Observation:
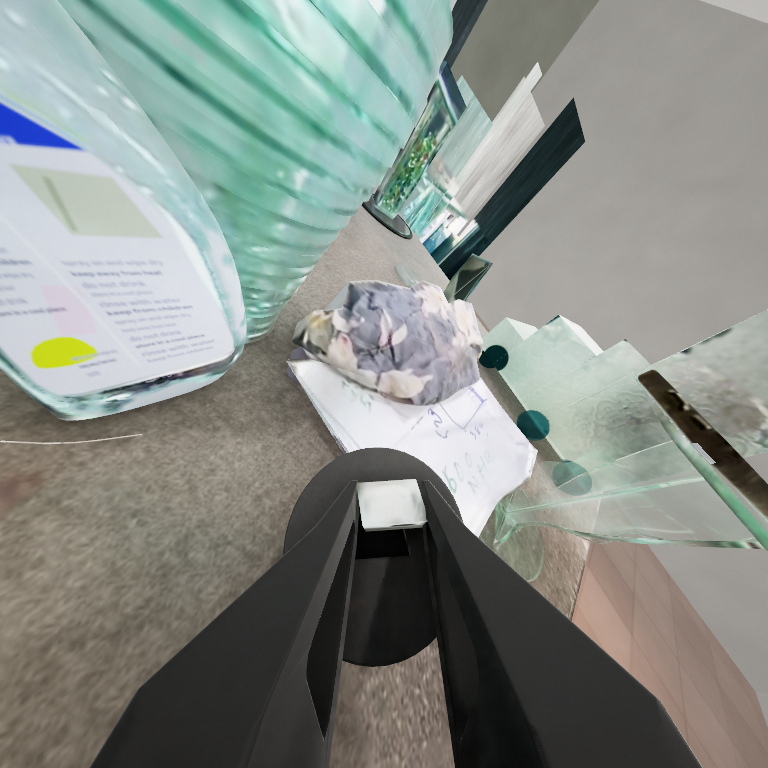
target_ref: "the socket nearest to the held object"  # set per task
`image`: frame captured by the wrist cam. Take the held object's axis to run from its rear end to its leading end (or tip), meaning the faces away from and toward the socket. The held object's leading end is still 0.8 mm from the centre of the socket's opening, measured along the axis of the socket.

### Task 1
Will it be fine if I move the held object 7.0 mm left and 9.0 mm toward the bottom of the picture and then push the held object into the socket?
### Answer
Yes. It's already straight, so go ahead.
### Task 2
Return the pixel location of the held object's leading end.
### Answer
(390, 509)
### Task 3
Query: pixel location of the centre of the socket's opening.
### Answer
(374, 533)
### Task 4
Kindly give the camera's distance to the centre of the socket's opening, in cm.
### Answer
12.4 cm
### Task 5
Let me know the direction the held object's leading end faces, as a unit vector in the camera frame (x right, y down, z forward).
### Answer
[0.01, 0.60, 0.80]
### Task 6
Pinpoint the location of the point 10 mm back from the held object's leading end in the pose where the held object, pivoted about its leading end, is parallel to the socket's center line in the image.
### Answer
(390, 505)
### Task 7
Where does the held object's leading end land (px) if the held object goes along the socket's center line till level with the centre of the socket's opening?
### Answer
(390, 510)
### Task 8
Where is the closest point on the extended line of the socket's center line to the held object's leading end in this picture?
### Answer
(374, 533)
